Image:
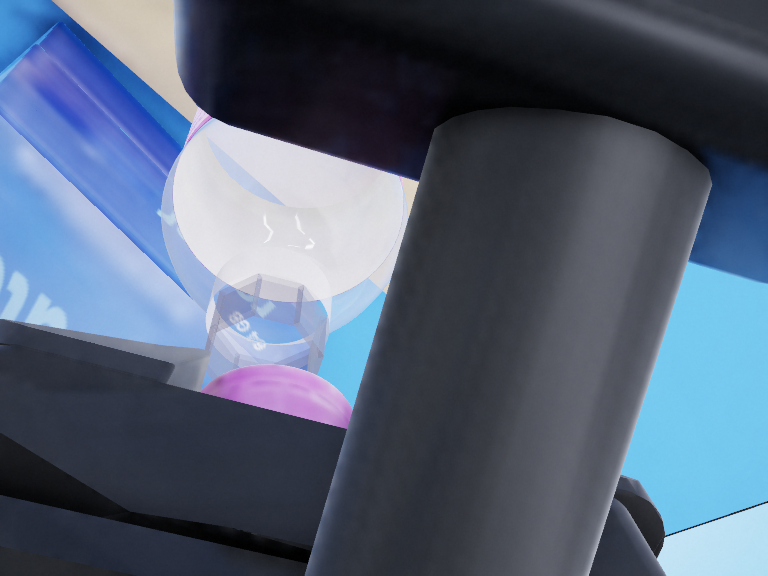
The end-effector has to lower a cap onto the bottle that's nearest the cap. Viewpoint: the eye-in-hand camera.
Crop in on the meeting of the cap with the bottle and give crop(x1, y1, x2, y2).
crop(80, 200, 430, 550)
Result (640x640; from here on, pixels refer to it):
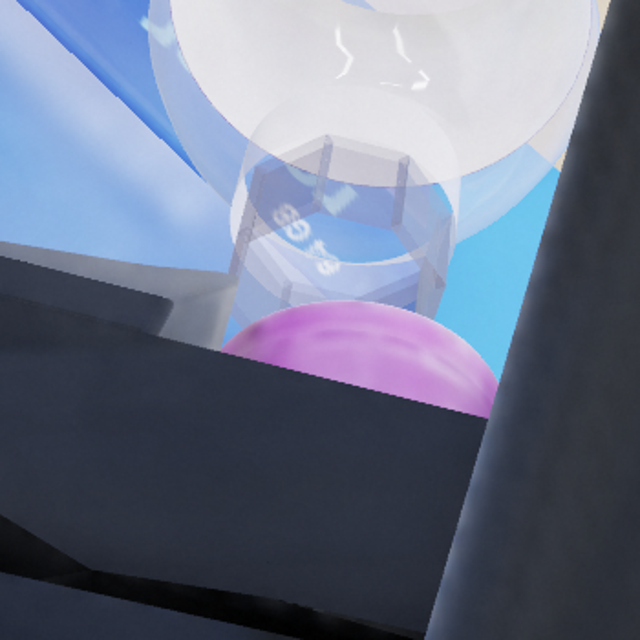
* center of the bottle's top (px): (333, 293)
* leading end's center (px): (354, 413)
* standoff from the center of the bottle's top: 20.7 mm
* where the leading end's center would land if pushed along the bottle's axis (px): (371, 283)
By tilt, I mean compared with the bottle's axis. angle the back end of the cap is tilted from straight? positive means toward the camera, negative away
-3°
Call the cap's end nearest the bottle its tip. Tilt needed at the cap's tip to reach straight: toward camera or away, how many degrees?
Away, 3°
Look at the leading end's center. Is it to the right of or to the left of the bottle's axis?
right
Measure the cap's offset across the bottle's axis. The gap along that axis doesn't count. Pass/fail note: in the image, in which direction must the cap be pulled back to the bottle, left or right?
Left
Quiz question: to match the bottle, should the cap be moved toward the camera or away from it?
Away from it
